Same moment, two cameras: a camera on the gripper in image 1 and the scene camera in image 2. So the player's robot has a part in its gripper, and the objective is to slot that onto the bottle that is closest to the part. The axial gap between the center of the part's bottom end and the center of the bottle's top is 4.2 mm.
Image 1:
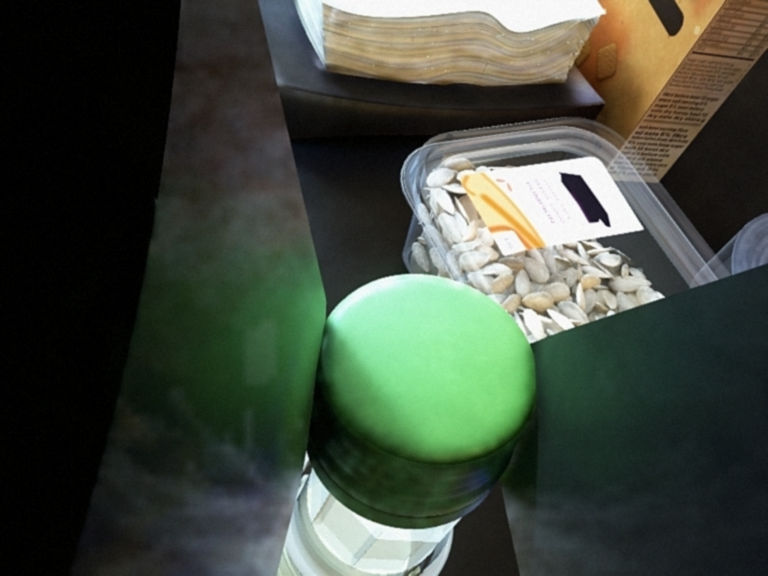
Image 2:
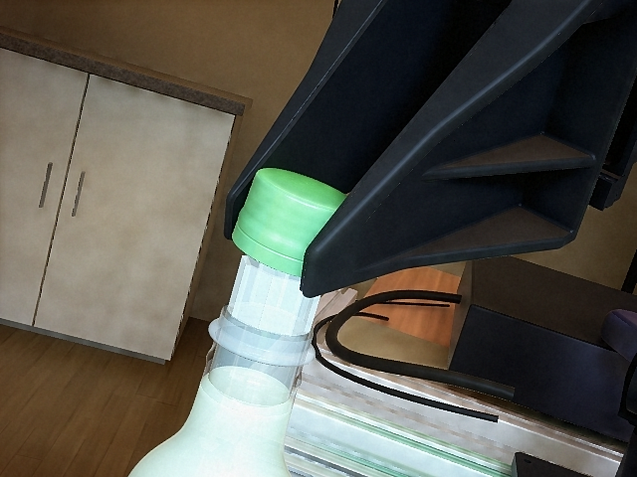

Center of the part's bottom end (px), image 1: [405, 429]
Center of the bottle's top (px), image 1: [404, 464]
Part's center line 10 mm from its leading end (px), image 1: [419, 389]
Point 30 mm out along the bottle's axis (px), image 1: [492, 346]
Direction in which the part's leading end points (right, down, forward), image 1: [-0.14, 0.61, 0.78]
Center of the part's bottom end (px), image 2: [284, 253]
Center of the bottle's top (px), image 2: [283, 268]
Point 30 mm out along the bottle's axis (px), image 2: [318, 146]
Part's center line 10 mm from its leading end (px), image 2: [299, 214]
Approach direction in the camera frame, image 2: [-0.28, 0.94, 0.18]
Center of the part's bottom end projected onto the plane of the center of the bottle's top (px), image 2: [279, 270]
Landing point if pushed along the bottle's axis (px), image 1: [395, 443]
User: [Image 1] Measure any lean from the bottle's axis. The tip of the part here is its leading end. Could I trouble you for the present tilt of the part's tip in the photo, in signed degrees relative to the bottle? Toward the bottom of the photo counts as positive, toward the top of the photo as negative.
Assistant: +2.1°
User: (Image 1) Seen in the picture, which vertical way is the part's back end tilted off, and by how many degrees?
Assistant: Up, 2.1°
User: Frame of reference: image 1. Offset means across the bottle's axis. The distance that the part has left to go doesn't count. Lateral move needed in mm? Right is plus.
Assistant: 1.1 mm
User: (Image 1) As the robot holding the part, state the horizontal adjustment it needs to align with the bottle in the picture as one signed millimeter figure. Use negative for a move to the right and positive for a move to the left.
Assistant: -1.1 mm
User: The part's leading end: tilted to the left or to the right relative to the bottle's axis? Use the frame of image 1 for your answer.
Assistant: Right
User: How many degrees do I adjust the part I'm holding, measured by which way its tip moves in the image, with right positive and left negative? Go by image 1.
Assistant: -7.2°
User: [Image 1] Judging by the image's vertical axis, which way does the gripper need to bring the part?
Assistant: Down
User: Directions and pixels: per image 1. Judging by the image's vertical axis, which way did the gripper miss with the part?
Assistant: Up
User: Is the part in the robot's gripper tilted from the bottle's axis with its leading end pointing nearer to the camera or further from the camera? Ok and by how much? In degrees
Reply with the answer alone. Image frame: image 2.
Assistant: 5.8° further
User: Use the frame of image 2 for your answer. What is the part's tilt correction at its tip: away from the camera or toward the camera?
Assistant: The tip needs 5.8° toward the camera.
